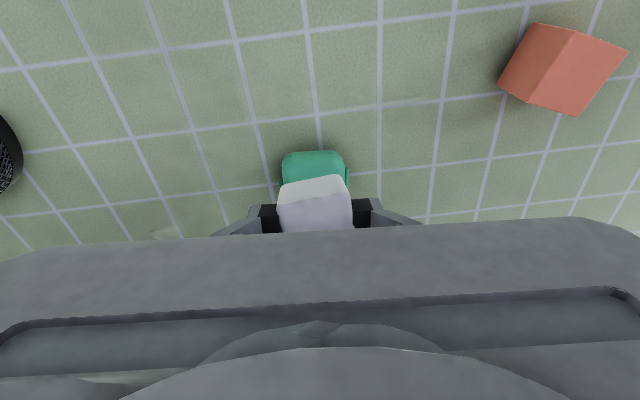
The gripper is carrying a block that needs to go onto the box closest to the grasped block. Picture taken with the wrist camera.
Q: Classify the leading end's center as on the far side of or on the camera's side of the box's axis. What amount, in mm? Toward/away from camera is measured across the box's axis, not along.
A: Camera's side, 16.0 mm
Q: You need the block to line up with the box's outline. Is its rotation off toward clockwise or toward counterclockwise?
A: It's off toward counterclockwise.
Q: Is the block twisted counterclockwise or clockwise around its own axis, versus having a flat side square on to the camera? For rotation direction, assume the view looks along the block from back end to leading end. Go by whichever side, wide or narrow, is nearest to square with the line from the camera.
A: Counterclockwise
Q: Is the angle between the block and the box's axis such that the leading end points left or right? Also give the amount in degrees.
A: Right, 1°
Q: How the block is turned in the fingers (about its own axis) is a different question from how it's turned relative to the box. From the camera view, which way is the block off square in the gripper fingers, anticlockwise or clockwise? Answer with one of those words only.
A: anticlockwise
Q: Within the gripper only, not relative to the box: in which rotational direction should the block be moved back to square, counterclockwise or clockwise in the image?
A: Clockwise
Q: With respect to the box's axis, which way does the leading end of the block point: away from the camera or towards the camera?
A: Away
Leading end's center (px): [315, 205]
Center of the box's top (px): [315, 194]
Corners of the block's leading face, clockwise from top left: [278, 183], [340, 171], [350, 224], [293, 235]
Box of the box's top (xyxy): [284, 162, 342, 223]
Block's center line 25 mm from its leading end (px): [316, 228]
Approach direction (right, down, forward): [-0.06, -0.59, 0.80]
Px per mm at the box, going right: 1.5
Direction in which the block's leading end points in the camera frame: [-0.03, -0.43, 0.90]
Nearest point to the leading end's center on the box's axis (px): [318, 227]
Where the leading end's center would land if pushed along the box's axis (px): [313, 173]
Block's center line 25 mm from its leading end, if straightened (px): [318, 236]
